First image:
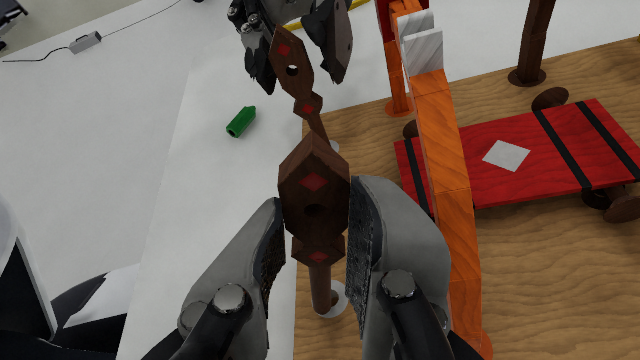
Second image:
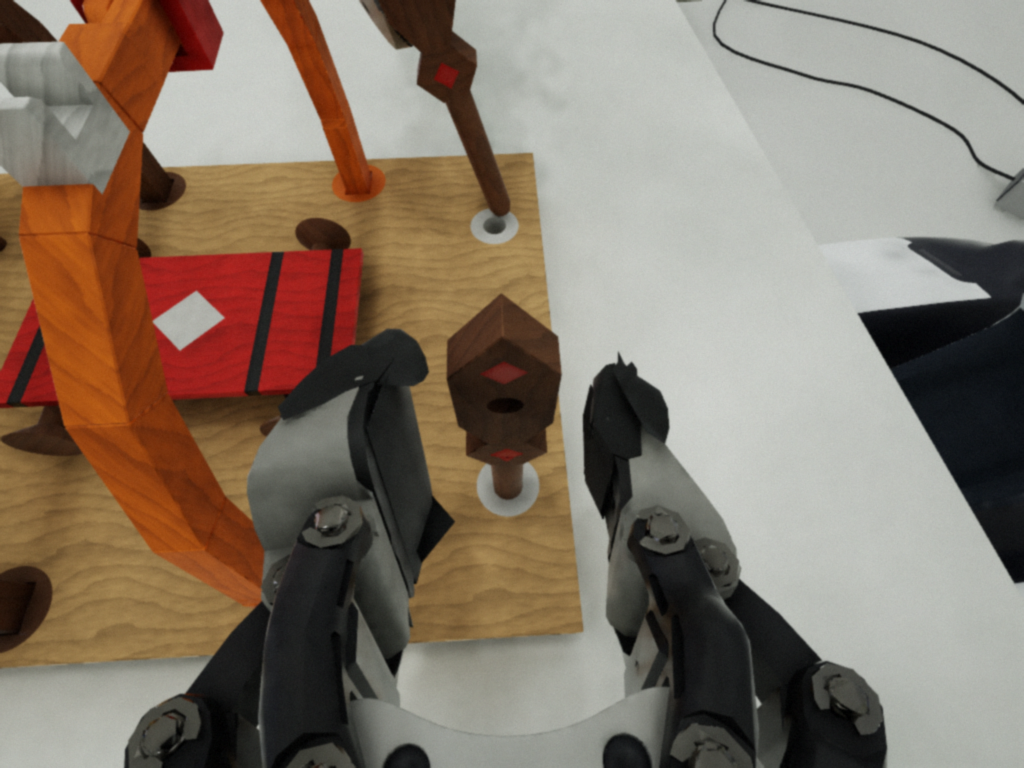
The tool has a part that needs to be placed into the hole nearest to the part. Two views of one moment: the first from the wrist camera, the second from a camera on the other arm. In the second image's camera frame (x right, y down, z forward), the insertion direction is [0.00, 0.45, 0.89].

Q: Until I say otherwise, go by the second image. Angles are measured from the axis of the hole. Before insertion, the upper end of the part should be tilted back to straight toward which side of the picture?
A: Right

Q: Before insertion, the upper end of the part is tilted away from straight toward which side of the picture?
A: Left

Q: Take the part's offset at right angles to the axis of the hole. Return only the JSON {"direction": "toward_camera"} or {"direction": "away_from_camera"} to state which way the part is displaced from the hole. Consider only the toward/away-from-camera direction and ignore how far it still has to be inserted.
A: {"direction": "away_from_camera"}

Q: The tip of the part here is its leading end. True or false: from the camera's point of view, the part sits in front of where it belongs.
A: False
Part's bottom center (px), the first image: (322, 307)
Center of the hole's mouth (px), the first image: (329, 298)
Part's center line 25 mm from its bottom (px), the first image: (321, 291)
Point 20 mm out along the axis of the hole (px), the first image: (320, 285)
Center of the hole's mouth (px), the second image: (494, 225)
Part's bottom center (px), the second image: (501, 210)
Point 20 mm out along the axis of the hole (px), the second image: (493, 194)
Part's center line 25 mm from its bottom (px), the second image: (486, 170)
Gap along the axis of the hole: 3.4 mm
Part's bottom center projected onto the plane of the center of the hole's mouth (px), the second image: (502, 215)
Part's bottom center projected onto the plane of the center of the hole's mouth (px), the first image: (323, 309)

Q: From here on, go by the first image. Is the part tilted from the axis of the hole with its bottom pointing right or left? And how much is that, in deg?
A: Left, 15 degrees

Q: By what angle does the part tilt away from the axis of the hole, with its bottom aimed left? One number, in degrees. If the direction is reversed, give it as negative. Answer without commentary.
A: 15
